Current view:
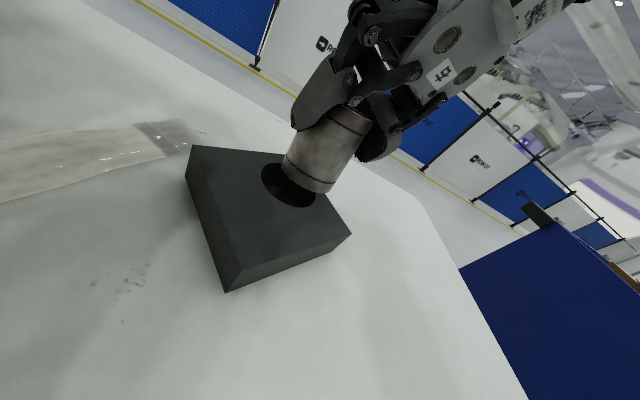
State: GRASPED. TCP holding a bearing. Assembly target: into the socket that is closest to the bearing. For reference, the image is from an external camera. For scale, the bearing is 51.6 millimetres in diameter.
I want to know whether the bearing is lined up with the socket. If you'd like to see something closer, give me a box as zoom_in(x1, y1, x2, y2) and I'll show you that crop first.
zoom_in(200, 80, 390, 270)
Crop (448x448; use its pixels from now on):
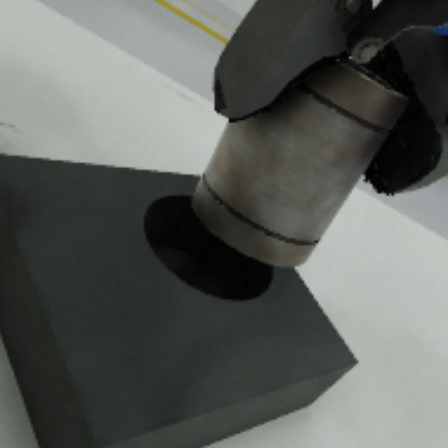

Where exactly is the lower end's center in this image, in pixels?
(251,226)

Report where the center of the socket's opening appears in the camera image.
(212,244)

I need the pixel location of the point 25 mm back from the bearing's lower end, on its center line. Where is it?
(281,173)

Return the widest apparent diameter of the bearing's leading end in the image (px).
131

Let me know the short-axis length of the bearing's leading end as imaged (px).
51

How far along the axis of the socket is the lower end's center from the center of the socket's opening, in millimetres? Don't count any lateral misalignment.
13.5 mm

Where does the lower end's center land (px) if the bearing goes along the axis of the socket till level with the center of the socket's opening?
(235,249)

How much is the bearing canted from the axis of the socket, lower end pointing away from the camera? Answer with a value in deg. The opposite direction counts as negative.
-8.2

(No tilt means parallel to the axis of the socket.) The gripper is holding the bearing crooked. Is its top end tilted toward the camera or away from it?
away

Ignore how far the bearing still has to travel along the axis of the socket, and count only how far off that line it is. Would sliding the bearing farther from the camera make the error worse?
Yes

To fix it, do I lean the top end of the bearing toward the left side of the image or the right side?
Right side

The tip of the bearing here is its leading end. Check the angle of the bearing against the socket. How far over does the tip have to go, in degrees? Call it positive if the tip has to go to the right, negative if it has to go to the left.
-5.8°
